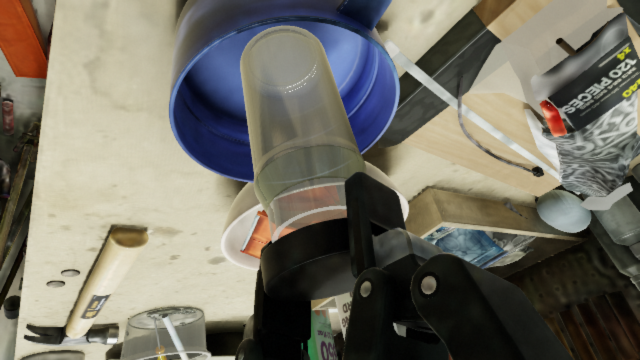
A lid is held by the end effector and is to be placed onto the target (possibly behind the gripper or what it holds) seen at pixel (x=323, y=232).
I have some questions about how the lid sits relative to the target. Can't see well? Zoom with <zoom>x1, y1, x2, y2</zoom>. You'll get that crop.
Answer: <zoom>240, 150, 420, 330</zoom>
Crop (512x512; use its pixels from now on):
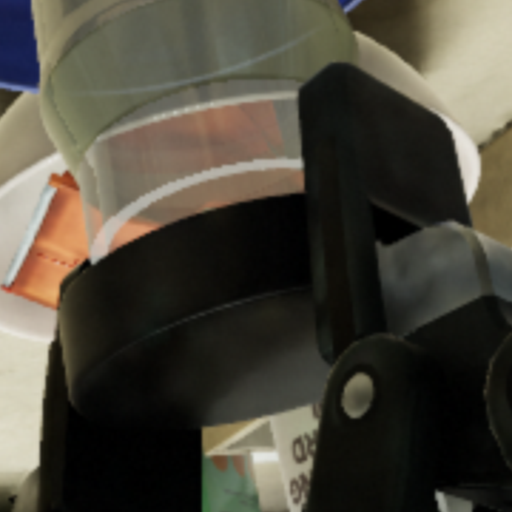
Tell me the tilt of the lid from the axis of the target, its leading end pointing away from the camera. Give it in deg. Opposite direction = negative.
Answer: -1
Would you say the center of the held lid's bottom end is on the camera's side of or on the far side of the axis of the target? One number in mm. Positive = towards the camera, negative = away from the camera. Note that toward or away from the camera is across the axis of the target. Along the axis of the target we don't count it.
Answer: 1.8
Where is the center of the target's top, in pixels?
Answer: (236, 234)
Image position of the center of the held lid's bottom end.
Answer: (247, 282)
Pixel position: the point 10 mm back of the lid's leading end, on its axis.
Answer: (265, 355)
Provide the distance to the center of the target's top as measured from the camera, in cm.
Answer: 14.6 cm
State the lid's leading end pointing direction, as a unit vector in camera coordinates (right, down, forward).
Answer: [-0.21, -0.82, 0.52]
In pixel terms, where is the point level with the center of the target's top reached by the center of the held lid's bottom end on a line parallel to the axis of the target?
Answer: (235, 229)
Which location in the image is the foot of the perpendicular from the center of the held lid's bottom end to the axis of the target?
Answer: (249, 287)
